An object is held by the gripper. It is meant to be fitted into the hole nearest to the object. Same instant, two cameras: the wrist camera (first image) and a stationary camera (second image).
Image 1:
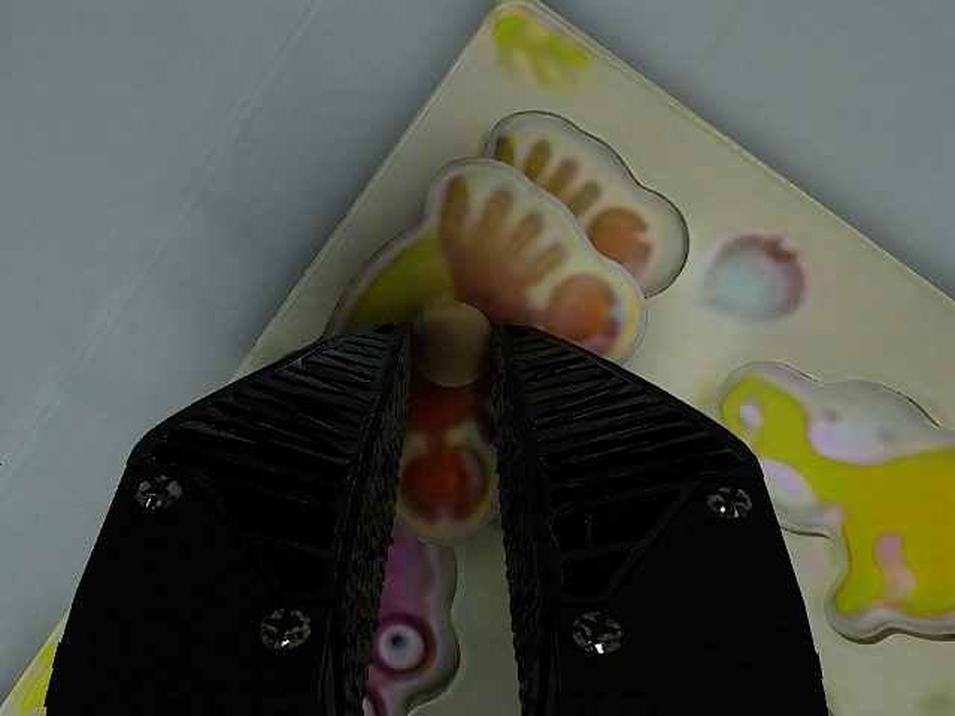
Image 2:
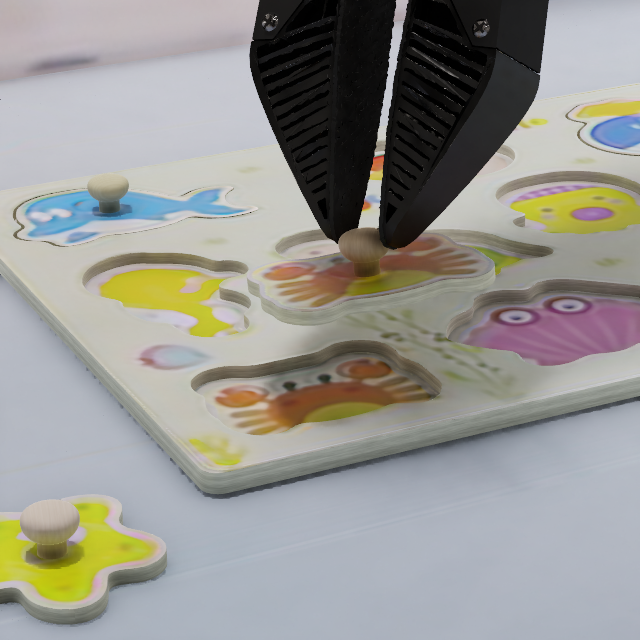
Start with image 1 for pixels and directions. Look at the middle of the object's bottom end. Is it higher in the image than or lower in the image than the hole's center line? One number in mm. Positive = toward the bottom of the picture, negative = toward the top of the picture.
+11
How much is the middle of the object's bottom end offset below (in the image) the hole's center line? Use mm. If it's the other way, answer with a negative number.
+11
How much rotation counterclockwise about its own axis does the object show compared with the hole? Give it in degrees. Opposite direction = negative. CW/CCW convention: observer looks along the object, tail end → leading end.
-3
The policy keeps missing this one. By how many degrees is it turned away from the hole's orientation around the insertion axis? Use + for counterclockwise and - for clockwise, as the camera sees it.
-3°
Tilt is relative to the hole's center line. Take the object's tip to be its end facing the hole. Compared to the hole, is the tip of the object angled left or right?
Left.
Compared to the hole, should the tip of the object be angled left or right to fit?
Right.
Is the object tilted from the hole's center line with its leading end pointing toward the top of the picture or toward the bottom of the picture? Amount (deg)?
up, 1°
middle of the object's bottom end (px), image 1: [459, 353]
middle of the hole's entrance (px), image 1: [524, 285]
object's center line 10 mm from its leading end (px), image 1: [459, 357]
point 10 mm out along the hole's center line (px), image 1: [523, 284]
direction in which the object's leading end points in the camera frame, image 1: [-0.03, -0.08, 1.00]
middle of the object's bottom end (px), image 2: [368, 283]
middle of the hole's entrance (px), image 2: [314, 384]
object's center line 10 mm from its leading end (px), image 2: [365, 246]
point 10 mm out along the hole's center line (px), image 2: [313, 349]
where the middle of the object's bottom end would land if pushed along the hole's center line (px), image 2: [370, 375]
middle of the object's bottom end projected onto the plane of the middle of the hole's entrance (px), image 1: [469, 344]
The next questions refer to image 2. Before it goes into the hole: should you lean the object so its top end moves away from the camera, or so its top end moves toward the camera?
toward
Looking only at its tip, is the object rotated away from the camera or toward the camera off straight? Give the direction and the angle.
Toward the camera, 3°
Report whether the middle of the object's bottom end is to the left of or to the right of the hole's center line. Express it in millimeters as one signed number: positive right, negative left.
+15
